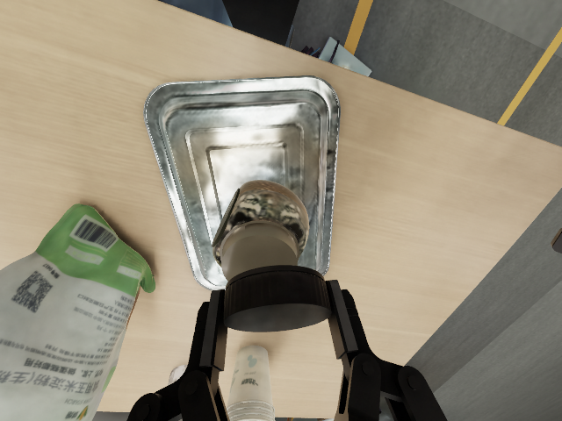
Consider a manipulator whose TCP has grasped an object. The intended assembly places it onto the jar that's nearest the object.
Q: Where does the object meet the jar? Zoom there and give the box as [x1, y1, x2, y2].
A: [170, 170, 360, 360]
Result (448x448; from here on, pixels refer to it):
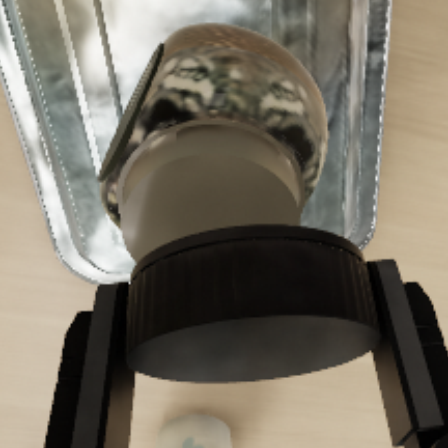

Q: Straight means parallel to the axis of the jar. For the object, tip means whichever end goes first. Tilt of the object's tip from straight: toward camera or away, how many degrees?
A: Toward, 23°

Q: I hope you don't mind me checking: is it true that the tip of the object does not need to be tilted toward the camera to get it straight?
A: Yes

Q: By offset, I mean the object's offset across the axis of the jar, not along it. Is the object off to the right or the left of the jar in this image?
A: The right

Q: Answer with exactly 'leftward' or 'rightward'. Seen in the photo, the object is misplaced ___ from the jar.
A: rightward

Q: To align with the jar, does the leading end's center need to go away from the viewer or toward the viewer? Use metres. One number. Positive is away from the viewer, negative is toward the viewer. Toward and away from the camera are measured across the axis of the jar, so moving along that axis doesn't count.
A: 0.000

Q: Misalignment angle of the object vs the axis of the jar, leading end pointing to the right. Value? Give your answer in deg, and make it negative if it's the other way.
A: -2

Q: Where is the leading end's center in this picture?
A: (249, 276)

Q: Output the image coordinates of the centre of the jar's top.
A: (211, 228)

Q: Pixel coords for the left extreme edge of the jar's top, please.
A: (119, 231)

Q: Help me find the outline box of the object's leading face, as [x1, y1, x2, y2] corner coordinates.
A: [130, 223, 364, 313]

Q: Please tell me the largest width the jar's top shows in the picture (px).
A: 181

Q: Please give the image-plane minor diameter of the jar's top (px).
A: 139

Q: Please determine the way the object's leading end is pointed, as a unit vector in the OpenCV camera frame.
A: [-0.08, -0.75, 0.65]

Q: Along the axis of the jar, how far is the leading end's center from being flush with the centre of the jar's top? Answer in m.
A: 0.019 m

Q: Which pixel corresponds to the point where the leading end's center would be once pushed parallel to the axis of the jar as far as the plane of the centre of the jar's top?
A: (246, 228)

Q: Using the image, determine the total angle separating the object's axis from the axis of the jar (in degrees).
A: 23

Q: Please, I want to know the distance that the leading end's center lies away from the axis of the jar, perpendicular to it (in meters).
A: 0.011
